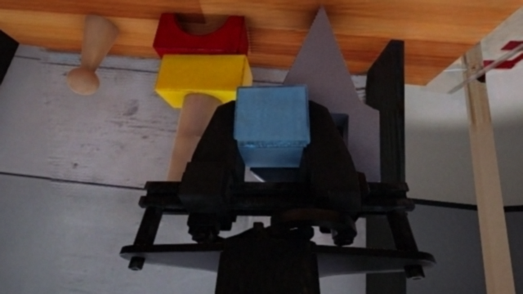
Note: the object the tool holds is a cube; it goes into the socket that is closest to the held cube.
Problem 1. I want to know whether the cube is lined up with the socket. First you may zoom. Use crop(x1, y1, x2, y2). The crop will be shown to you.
crop(170, 50, 380, 260)
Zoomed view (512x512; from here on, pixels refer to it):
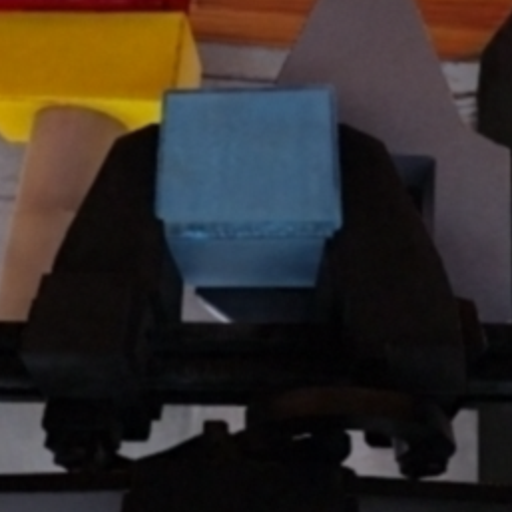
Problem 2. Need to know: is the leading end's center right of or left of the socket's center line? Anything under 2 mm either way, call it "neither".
left
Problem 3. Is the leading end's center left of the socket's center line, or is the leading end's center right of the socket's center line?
left
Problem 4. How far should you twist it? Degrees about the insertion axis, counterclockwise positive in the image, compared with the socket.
-6
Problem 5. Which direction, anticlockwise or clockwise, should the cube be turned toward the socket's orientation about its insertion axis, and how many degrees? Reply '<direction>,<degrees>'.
clockwise,6
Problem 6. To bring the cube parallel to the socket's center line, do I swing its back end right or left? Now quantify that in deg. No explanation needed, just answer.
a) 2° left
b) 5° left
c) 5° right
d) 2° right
b
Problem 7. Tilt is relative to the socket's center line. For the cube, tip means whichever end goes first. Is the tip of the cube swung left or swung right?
It's swung left.
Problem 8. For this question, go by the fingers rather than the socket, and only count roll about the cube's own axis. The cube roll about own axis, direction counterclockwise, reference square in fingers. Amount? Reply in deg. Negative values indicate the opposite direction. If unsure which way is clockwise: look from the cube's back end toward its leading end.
0
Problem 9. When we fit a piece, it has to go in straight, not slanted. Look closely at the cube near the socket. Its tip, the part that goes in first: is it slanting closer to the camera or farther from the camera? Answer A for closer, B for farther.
A
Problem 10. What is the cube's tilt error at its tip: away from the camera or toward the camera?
The tip is off by 4° toward the camera.
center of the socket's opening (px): (351, 222)
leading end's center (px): (252, 223)
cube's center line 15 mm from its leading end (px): (249, 192)
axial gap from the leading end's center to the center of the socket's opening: 6.0 mm
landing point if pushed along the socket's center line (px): (255, 232)
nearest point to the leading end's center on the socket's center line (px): (352, 213)
